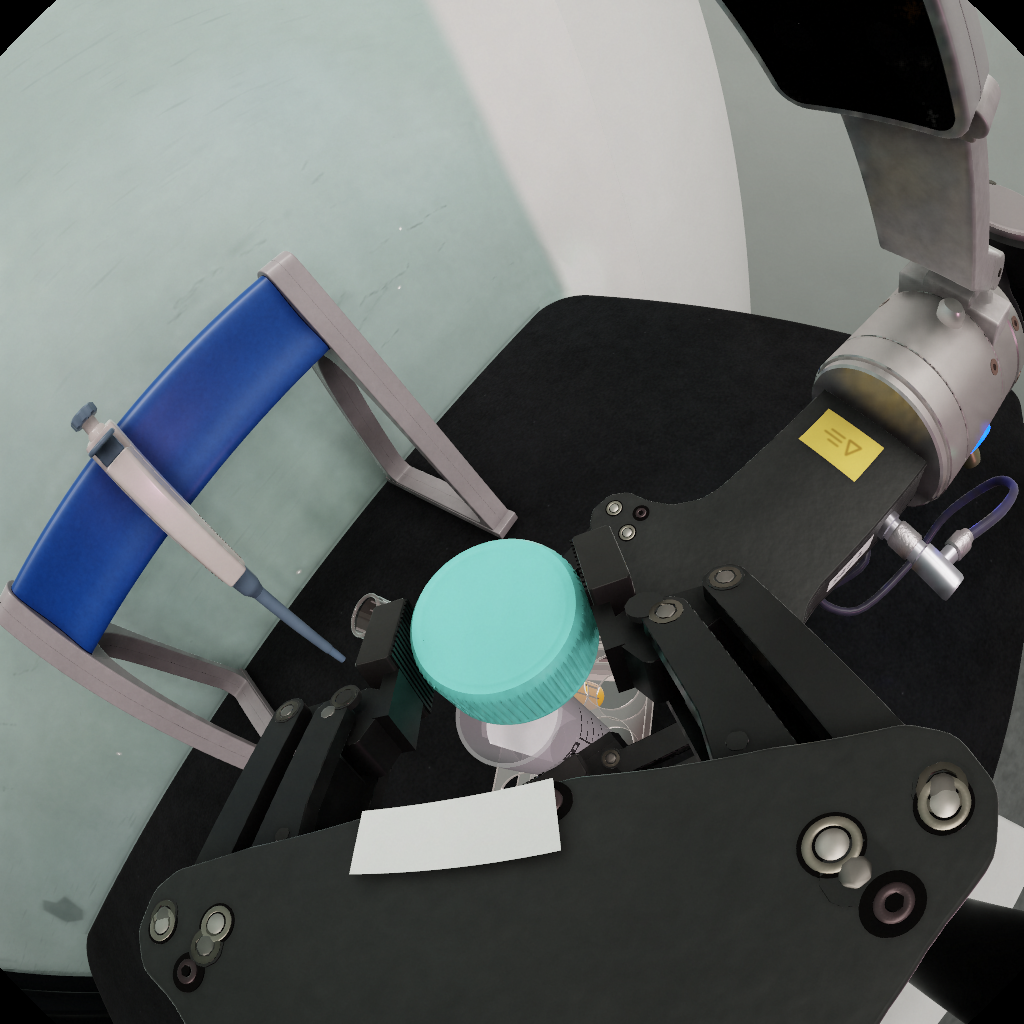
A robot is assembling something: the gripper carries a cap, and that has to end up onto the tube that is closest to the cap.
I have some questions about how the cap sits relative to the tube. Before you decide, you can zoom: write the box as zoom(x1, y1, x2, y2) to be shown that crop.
zoom(370, 480, 730, 840)
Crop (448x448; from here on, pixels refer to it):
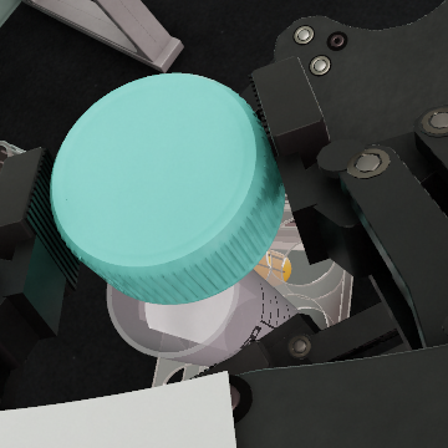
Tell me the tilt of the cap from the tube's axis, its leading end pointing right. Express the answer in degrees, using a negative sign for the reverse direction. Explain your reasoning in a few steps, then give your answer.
Leading end at (178, 202)
10 mm back along its center line: (157, 174)
If it were straight, that would be at (155, 179)
The difference has a component of 2.4 px right
At about 6.44 px/mm, that's 2.4 / 6.44 = 0.4 mm
Its rear end leans asin(0.4 / 10) = 2° that way, so its leading end points left
Answer: -2
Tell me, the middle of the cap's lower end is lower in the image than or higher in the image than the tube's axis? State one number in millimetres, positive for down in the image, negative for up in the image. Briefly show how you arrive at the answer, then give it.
Leading end at (178, 202), tube at (170, 288)
Gap along the axis ≈ 24.9 mm
Pushed straight on, it lands at (222, 243)
Its miss has a component of 40.2 px up in the image
Scale that way ≈ 4.84 px/mm
Offset = 40.2 / 4.84 = 8.3 mm
Answer: -8.3
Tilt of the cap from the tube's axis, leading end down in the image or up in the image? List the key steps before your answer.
Leading end at (178, 202)
10 mm back along its center line: (157, 174)
If it were straight, that would be at (155, 179)
The difference has a component of 4.2 px up in the image
At about 6.28 px/mm, that's 4.2 / 6.28 = 0.7 mm
Its rear end leans asin(0.7 / 10) = 4° that way, so its leading end points down in the image
Answer: Down
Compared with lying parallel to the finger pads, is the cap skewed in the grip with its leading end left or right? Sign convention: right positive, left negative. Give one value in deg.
1
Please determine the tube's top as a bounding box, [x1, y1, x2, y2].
[106, 222, 238, 358]
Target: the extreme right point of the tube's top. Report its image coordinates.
(240, 282)
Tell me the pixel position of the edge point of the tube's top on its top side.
(170, 221)
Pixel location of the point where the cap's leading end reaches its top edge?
(180, 112)
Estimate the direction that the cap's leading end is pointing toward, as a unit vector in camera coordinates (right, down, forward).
[0.31, 0.62, 0.72]
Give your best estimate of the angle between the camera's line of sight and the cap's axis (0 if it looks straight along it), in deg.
30°
